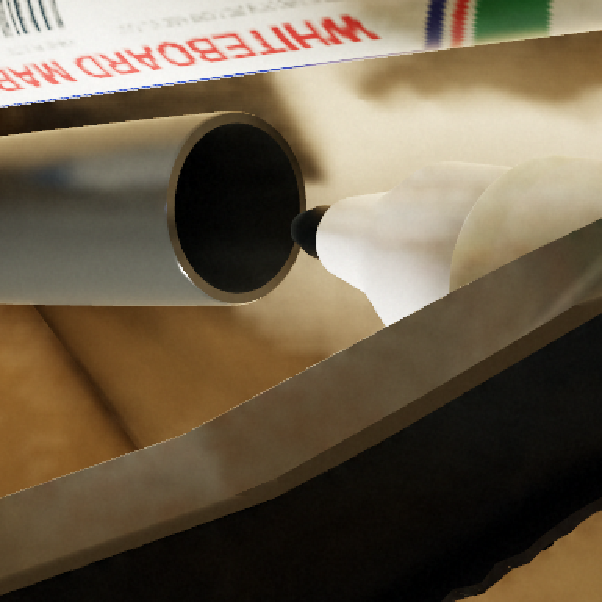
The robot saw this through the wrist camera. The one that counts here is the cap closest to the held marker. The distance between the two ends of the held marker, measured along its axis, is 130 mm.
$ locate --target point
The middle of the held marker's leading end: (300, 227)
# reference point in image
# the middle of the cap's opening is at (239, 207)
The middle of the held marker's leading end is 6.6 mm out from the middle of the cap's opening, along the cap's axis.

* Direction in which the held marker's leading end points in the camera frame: [-0.59, -0.11, 0.80]
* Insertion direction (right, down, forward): [-0.75, 0.03, 0.66]
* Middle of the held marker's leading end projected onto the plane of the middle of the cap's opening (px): (239, 230)
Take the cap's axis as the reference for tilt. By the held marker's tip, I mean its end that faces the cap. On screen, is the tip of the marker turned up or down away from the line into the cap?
up
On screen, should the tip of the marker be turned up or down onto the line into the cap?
down
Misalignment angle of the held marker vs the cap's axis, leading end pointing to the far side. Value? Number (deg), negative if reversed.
+13
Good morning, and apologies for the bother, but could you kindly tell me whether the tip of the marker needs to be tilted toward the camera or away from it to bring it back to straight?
Toward
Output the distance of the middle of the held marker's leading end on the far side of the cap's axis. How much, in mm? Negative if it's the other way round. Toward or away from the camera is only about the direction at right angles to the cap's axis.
-0.1
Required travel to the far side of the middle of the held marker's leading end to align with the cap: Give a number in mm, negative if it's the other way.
+0.1
